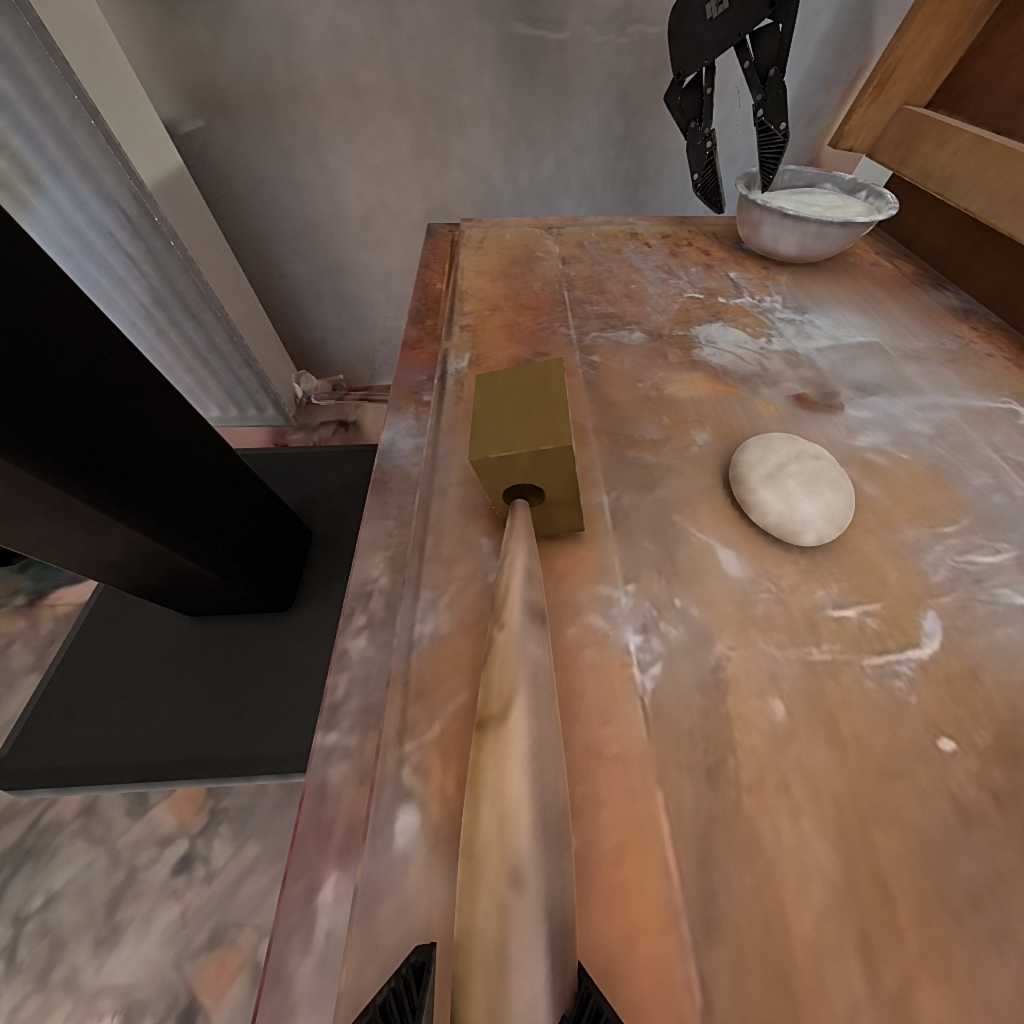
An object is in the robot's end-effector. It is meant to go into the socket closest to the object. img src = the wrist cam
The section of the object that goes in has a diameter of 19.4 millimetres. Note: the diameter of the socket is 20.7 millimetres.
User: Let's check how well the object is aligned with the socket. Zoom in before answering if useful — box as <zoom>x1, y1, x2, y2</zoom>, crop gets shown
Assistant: <zoom>410, 450, 590, 630</zoom>
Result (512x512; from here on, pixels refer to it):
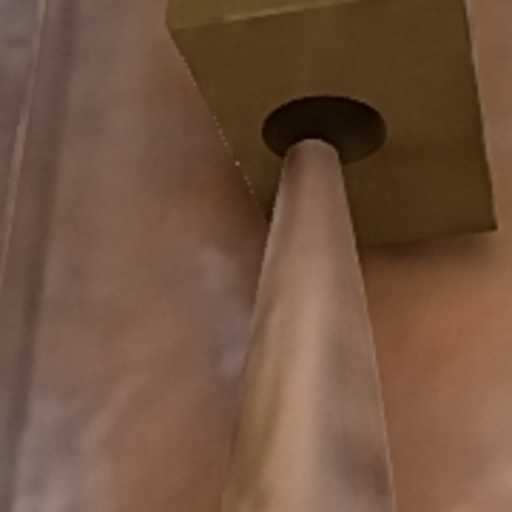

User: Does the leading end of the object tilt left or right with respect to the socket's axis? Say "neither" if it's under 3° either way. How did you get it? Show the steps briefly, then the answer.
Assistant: Leading end at [312, 145]
50 mm back along its center line: [308, 441]
If it were straight, that would be at [313, 442]
The difference has a component of 4.5 px left
At about 7.16 px/mm, that's 4.5 / 7.16 = 0.6 mm
Its tail end leans asin(0.6 / 50) = 1° that way, so its leading end points right
So: neither

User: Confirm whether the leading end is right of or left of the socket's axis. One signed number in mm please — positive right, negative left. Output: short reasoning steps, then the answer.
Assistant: Leading end at [312, 145], socket at [324, 133]
Gap along the axis ≈ 1.1 mm
Pushed straight in, it lands at [312, 140]
Its miss has a component of 12.1 px left
Scale that way ≈ 6.04 px/mm
Offset = 12.1 / 6.04 = 2.0 mm
So: -2.0

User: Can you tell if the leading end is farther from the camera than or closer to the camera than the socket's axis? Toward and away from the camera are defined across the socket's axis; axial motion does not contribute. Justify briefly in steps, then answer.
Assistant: Leading end at [312, 145], socket at [324, 133]
Gap along the axis ≈ 1.1 mm
Pushed straight in, it lands at [312, 140]
Its miss has a component of 7.0 px farther from the camera
Scale that way ≈ 3.42 px/mm
Offset = 7.0 / 3.42 = 2.0 mm
So: Farther
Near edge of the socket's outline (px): [324, 95]
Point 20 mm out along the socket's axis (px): [325, 239]
